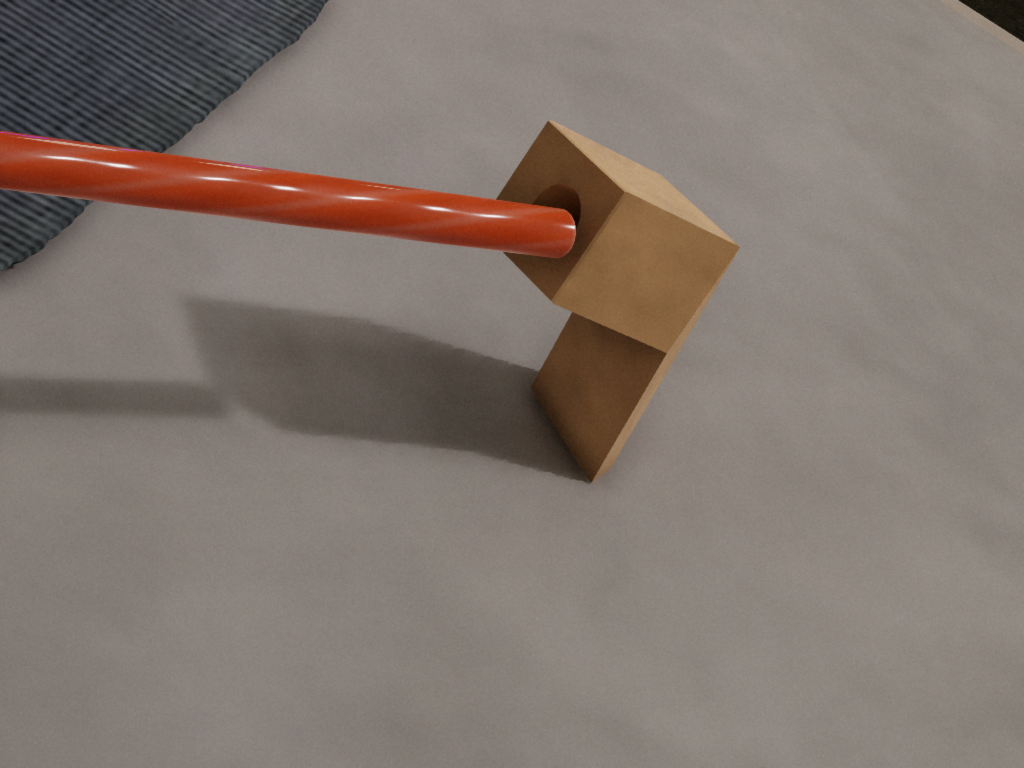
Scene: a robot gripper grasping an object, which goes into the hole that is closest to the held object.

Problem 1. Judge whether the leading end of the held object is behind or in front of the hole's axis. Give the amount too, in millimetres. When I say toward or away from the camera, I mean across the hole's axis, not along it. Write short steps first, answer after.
Leading end at (560, 233), hole at (552, 219)
Gap along the axis ≈ 5.4 mm
Pushed straight in, it lands at (581, 243)
Its miss has a component of 36.3 px toward the viewer
Scale that way ≈ 3.83 px/mm
Offset = 36.3 / 3.83 = 9.5 mm
Answer: In front, 9.5 mm
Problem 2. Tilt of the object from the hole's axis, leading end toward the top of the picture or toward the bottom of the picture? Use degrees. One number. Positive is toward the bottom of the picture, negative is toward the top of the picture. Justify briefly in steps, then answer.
Leading end at (560, 233)
50 mm back along its center line: (324, 202)
If it were straight, that would be at (352, 137)
The difference has a component of 70.9 px toward the bottom of the picture
At about 6.19 px/mm, that's 70.9 / 6.19 = 11.5 mm
Its back end leans asin(11.5 / 50) = 13° that way, so its leading end points toward the top of the picture
Answer: -13
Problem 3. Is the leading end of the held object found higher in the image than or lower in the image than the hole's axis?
Lower
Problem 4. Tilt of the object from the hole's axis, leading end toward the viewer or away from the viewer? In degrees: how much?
Toward, 1°
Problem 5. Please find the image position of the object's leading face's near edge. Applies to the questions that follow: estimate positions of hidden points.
(575, 240)
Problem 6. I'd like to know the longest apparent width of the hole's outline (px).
76 px
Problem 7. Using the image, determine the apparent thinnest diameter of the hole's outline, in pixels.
51 px
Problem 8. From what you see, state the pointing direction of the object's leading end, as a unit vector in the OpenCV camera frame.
[0.78, 0.07, 0.63]
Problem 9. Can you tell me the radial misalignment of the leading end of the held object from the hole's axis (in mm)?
9.6 mm
